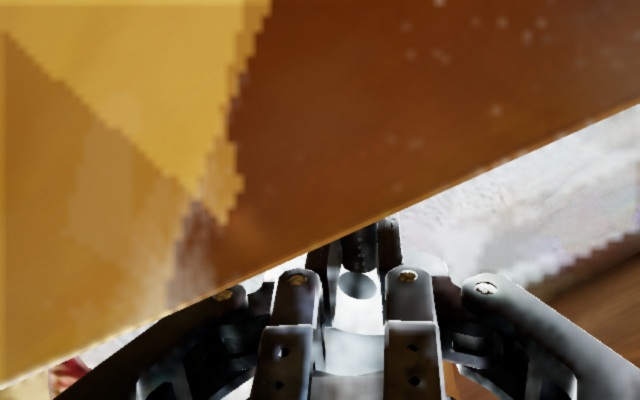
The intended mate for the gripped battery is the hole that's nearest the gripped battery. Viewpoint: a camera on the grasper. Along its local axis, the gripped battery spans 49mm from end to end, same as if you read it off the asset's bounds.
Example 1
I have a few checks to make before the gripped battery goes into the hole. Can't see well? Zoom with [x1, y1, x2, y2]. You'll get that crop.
[300, 220, 420, 340]
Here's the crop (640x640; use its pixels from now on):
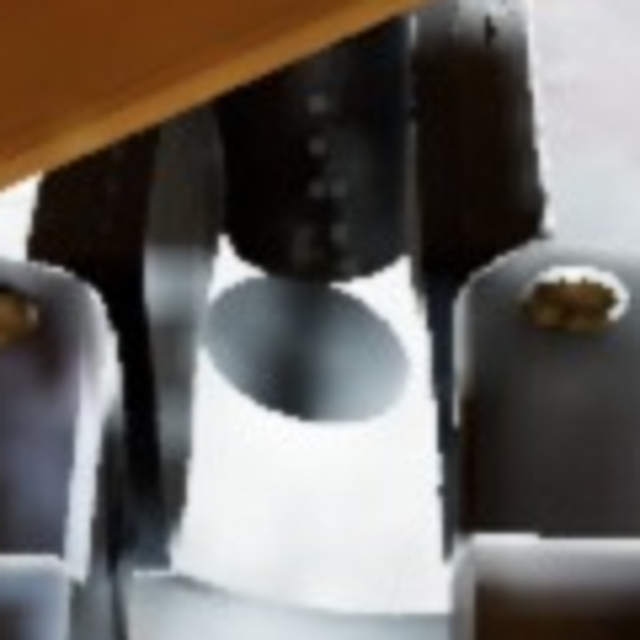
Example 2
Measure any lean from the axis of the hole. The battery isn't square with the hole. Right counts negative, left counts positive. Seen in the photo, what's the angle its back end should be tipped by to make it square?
-15°
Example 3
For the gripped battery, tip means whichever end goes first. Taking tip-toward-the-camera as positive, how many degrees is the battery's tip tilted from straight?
3 degrees
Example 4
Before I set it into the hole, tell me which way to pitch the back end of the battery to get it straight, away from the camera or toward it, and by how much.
Toward the camera by 3°
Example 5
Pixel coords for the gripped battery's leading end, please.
(321, 248)
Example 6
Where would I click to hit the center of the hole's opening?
(305, 347)
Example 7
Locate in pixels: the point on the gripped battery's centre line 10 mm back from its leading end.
(313, 111)
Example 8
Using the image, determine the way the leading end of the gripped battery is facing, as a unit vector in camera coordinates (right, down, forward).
[0.08, 0.92, 0.39]
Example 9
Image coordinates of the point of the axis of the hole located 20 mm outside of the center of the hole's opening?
(366, 93)
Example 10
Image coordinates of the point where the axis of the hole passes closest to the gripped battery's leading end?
(328, 250)
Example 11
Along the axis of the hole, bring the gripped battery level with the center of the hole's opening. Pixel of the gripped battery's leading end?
(298, 346)
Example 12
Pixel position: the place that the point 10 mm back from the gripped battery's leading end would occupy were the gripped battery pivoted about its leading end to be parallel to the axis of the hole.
(352, 119)
